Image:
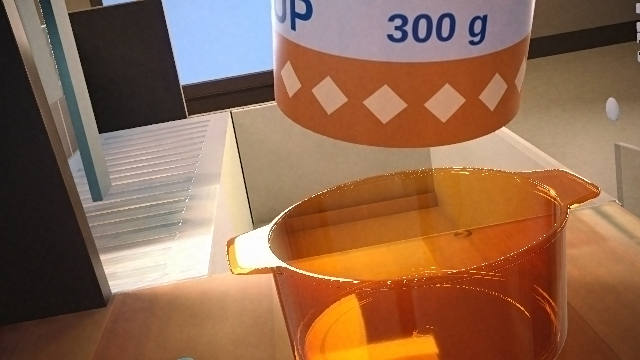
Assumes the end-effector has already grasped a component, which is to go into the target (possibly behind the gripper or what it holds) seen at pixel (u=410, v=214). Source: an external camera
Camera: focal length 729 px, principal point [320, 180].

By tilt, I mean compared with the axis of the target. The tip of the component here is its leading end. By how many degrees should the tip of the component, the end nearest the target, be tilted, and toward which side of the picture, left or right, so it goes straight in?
9.4° to the right
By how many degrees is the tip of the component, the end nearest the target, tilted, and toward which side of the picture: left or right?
9.4° to the left
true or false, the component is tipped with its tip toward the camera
false
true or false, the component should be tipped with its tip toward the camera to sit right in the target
true
